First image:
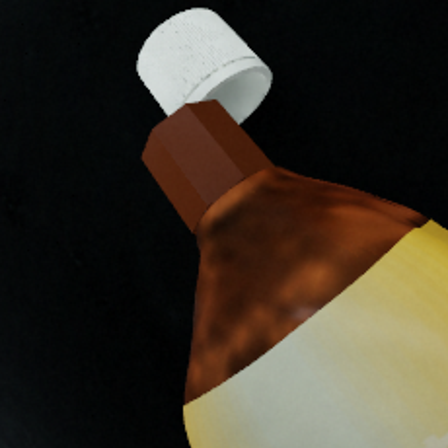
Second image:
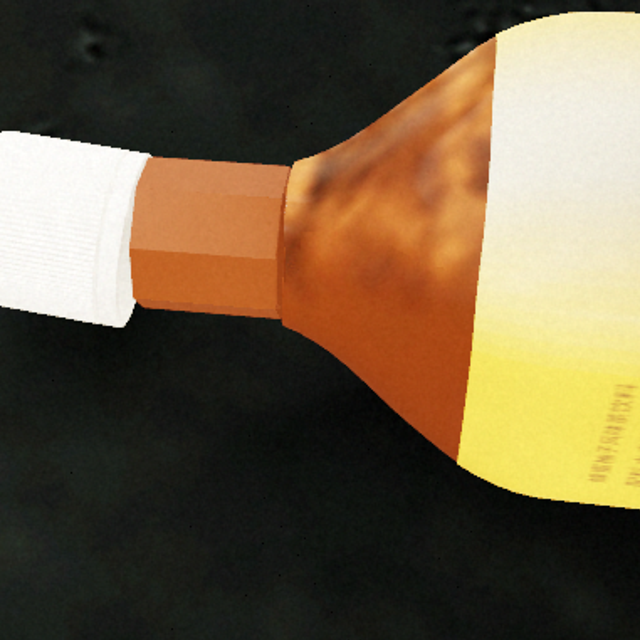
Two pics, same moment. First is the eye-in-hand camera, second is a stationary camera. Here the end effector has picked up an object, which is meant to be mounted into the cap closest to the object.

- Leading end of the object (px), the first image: (184, 136)
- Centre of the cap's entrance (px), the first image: (229, 106)
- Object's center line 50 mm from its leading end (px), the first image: (322, 310)
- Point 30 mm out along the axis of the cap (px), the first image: (301, 193)
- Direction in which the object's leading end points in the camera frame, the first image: [-0.56, -0.66, 0.50]
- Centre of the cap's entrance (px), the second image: (136, 241)
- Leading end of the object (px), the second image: (145, 233)
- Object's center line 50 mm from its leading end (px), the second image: (473, 257)
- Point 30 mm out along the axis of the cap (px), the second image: (313, 272)
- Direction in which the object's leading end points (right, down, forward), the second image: [-0.99, -0.09, 0.14]
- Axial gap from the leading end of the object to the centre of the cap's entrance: 4 mm
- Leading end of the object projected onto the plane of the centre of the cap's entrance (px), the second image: (119, 228)
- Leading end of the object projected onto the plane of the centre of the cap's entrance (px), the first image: (175, 123)
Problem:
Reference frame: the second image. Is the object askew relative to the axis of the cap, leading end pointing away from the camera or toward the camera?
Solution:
Away
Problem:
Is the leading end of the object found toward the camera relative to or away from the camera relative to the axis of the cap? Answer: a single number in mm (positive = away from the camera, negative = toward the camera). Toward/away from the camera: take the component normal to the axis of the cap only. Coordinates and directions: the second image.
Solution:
-18
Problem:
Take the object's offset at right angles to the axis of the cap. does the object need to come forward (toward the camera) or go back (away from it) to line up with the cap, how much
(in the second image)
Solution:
back, 18 mm
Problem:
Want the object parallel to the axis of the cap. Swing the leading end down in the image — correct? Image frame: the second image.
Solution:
No
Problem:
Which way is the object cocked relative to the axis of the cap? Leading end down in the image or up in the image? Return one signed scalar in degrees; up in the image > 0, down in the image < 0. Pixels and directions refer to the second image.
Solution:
-5
